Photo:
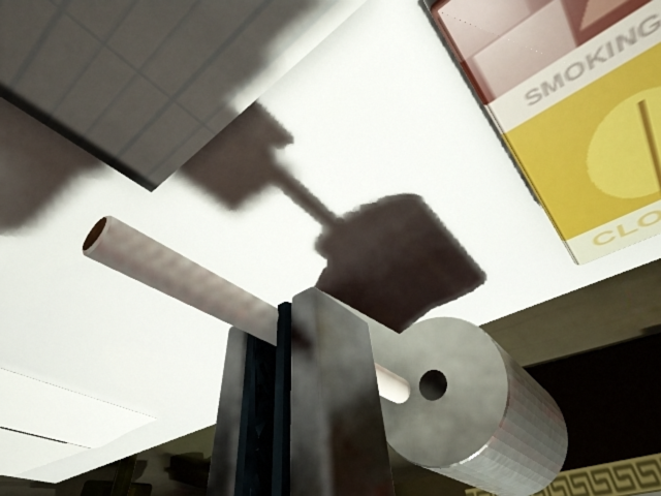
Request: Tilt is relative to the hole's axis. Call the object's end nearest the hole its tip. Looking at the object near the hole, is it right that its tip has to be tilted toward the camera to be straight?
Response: Yes
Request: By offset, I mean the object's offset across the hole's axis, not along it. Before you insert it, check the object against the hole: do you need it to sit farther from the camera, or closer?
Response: Closer
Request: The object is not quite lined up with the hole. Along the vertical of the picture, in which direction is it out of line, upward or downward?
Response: Downward
